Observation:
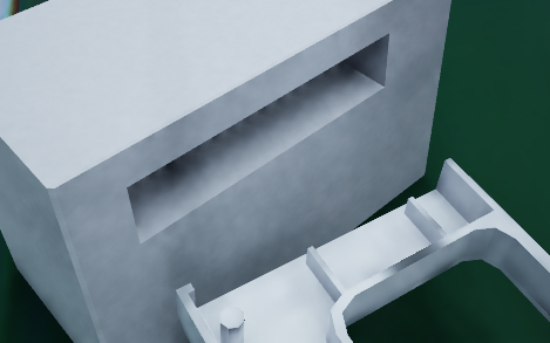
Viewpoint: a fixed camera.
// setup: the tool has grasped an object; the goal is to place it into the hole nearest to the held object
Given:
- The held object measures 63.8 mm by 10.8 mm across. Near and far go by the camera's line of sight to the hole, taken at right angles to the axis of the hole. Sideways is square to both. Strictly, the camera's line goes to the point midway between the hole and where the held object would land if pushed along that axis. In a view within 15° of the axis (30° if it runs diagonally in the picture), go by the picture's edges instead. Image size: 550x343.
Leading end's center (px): x=323, y=234
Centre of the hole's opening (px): x=275, y=129
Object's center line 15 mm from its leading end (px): x=368, y=291
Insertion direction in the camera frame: [-0.67, -0.47, 0.57]
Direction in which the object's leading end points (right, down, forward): [-0.53, -0.61, 0.58]
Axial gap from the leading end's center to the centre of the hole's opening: 19.2 mm
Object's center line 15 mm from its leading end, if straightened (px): x=380, y=280
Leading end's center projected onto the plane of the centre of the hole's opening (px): x=260, y=182
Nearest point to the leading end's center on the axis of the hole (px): x=342, y=179
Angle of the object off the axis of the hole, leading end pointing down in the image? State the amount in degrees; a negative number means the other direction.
-12
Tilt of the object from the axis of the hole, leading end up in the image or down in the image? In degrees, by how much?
12 degrees up
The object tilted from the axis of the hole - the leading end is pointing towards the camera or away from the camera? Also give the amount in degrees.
1 degree away
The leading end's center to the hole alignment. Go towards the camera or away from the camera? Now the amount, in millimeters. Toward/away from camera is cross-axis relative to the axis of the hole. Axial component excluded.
7.9 mm towards
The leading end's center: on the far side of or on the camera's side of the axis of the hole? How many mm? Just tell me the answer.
7.9 mm to the far side
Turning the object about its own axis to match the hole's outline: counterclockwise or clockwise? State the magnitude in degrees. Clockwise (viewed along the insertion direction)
1 degree counterclockwise
